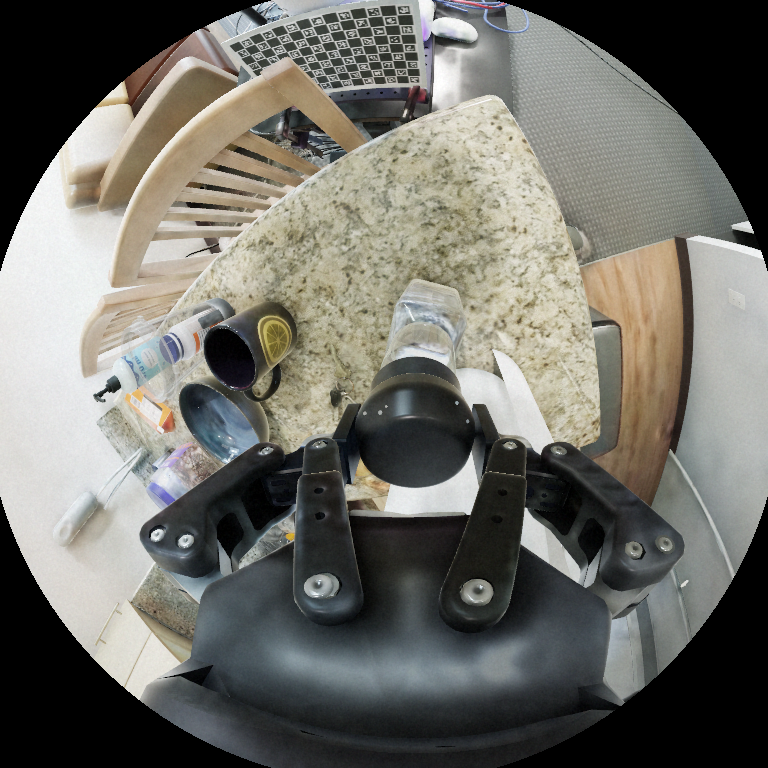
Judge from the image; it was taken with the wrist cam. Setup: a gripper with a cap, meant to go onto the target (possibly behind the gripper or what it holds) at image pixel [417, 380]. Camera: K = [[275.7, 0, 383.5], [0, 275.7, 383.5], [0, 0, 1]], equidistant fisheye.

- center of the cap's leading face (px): (415, 396)
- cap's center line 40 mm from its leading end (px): (414, 455)
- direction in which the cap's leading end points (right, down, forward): [0.10, -0.56, 0.82]
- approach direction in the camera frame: [0.19, -0.50, 0.84]
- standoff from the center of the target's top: 16.4 mm
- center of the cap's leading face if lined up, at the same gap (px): (414, 396)
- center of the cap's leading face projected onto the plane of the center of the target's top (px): (418, 381)

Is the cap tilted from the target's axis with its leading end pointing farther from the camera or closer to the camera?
closer

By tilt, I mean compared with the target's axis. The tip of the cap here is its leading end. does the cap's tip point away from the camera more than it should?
no

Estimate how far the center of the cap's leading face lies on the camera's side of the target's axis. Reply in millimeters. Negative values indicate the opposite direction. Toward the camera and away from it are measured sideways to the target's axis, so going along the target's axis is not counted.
-0.3
